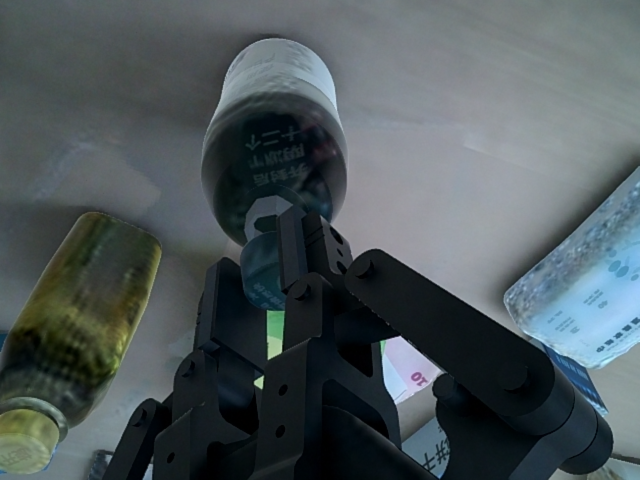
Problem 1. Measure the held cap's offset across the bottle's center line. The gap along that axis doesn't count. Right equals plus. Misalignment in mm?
2.1 mm
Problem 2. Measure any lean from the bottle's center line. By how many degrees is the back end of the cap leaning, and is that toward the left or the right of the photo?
8°, toward the right.
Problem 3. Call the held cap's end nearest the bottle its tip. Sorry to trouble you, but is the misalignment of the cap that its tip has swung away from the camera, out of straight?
No
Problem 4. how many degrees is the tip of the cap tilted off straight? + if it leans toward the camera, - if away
+8°
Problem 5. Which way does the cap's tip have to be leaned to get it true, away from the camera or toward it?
Away
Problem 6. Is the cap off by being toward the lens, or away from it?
Toward the lens, 2.9 mm.
